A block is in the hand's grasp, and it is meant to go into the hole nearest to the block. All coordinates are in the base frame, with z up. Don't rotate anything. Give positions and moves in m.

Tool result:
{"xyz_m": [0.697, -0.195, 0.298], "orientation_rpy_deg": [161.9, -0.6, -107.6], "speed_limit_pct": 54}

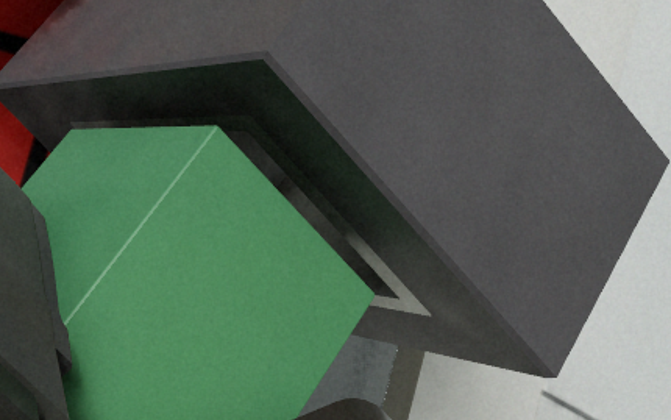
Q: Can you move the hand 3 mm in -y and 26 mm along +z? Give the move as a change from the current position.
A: [0.000, -0.003, 0.026]

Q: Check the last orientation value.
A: [161.9, -0.6, -107.6]
